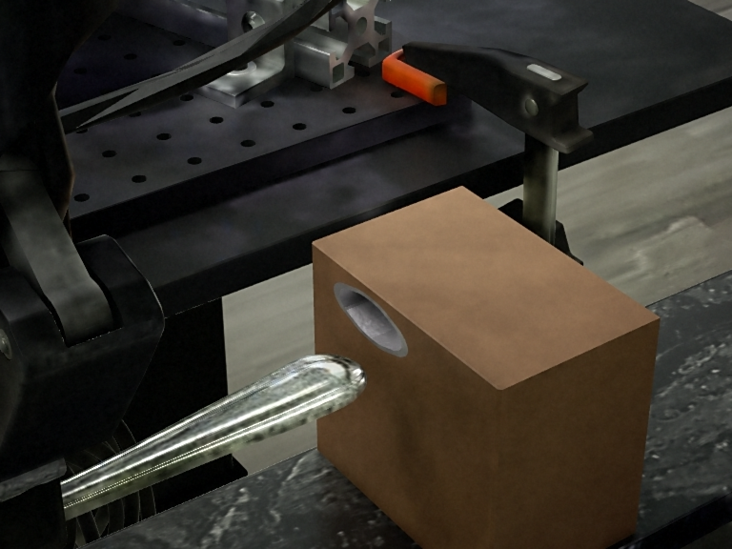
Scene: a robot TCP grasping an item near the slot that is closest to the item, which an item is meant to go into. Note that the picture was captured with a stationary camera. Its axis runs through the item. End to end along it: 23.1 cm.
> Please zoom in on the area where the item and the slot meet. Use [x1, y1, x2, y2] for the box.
[190, 119, 620, 549]
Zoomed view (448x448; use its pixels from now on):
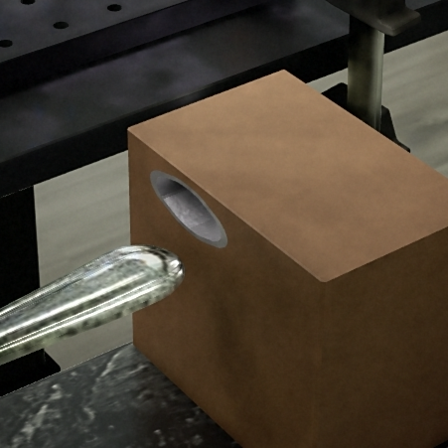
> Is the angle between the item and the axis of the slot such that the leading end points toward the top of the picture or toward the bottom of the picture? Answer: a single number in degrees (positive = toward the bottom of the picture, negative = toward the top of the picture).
-1.2
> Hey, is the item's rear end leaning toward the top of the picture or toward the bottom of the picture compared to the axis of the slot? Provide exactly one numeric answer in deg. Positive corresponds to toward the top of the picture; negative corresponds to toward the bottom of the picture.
-1.2
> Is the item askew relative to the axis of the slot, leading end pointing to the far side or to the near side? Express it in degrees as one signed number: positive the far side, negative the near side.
-0.9
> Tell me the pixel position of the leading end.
x=175, y=257
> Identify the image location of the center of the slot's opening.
x=187, y=208
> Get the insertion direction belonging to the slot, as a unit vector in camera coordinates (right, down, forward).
[0.82, -0.32, 0.48]
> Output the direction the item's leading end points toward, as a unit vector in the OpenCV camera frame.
[0.82, -0.34, 0.47]
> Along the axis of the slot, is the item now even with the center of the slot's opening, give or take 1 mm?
No
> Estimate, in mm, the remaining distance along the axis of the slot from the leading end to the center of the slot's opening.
8.6 mm
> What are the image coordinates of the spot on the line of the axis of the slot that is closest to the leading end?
x=159, y=220
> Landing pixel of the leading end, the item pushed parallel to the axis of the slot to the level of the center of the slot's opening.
x=204, y=245
